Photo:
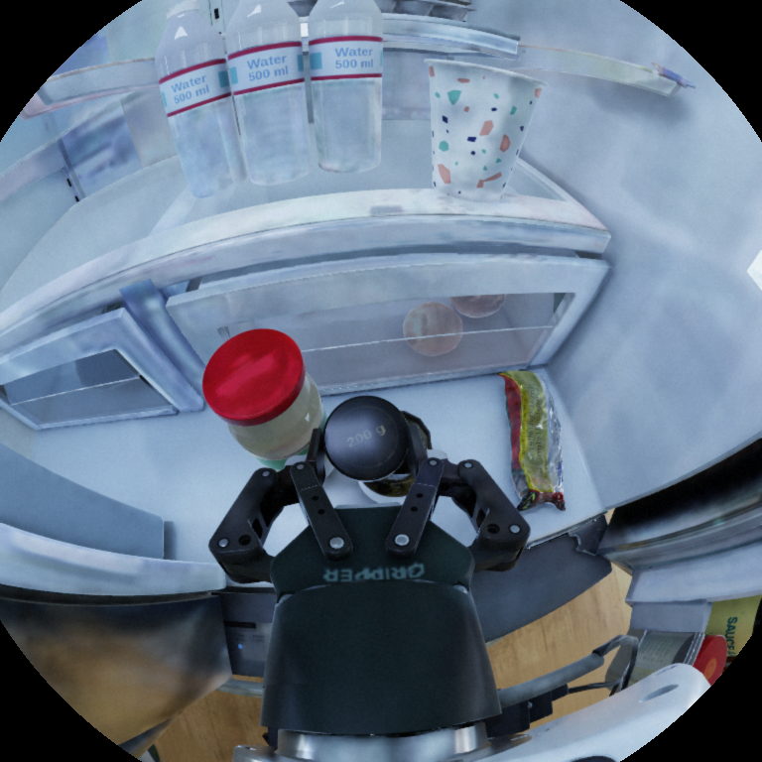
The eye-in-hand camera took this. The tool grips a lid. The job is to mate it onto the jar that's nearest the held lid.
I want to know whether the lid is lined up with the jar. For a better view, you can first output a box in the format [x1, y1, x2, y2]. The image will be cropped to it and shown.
[250, 330, 470, 550]
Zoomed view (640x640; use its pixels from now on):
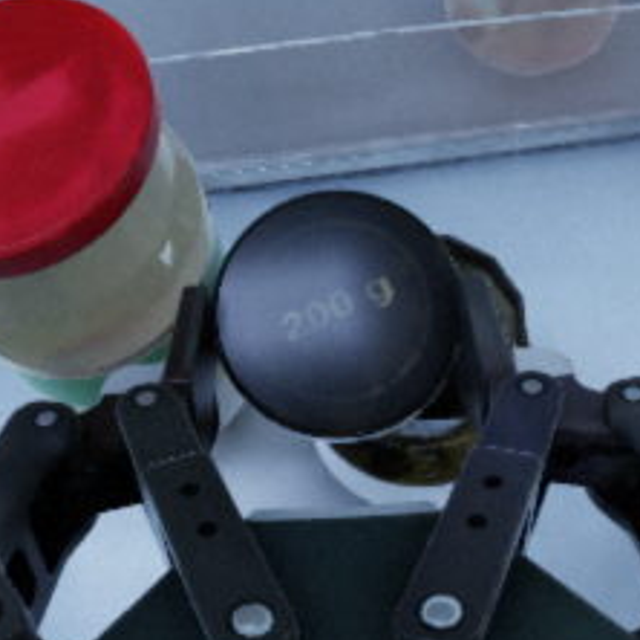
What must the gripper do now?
Swing the lid's tail end 10° away from the viewer, pivoting on its leading end. Shift the lid 21.9 mm to the right and 5.7 mm away from the viewer. Then push it straight on.
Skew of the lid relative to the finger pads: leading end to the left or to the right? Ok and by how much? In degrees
right, 1°
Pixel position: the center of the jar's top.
(427, 323)
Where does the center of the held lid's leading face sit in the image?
(338, 319)
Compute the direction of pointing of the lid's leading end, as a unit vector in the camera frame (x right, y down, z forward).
[-0.02, 0.37, 0.93]
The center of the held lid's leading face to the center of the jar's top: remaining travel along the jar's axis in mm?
15.1 mm
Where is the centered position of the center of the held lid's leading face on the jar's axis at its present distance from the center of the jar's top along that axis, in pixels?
(431, 301)
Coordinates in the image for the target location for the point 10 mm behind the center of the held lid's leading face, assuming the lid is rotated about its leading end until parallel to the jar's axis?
(337, 303)
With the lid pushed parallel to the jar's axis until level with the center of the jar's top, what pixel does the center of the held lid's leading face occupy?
(340, 340)
